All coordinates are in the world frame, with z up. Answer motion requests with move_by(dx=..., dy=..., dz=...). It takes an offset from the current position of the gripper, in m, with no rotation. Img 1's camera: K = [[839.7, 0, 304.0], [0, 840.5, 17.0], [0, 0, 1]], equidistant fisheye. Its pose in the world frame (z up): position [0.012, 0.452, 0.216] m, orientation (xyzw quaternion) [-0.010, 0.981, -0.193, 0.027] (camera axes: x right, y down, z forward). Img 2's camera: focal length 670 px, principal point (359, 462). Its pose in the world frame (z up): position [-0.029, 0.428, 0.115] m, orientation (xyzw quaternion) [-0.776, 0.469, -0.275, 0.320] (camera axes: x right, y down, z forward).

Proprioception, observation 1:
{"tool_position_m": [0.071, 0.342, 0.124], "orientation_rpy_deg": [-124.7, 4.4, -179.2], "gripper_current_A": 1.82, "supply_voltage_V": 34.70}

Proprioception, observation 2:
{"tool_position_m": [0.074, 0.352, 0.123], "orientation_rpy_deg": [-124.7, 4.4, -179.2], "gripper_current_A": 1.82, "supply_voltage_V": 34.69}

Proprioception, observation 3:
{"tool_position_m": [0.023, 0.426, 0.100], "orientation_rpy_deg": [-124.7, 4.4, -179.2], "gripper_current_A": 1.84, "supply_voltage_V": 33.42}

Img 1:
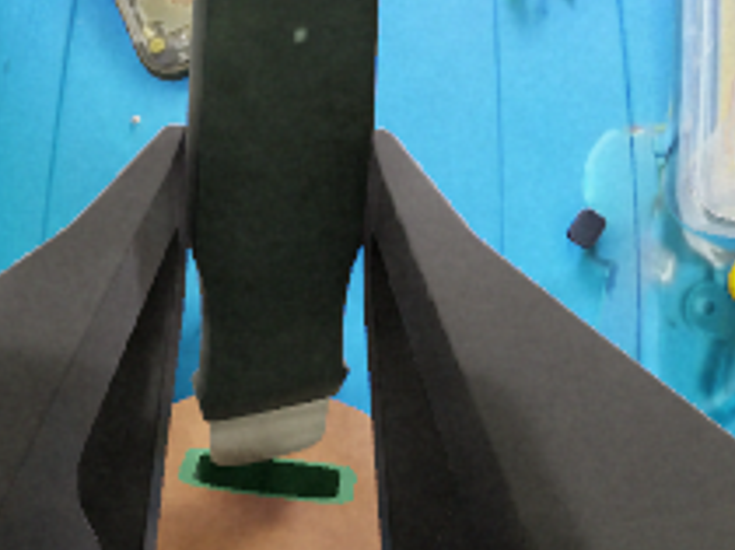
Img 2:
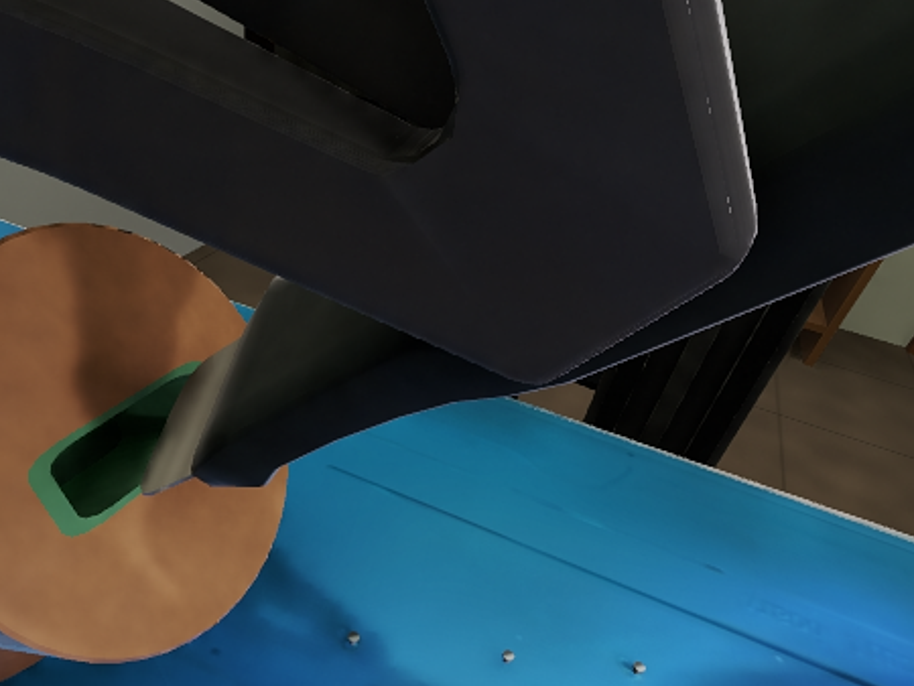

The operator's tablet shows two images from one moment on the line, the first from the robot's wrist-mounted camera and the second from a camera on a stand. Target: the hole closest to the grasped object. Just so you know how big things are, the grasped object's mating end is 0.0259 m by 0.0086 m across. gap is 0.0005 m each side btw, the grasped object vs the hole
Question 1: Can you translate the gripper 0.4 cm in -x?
move_by(dx=-0.004, dy=0.000, dz=0.000)
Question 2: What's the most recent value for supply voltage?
33.42 V
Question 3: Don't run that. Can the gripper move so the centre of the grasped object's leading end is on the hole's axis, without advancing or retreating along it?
move_by(dx=0.000, dy=0.000, dz=0.000)
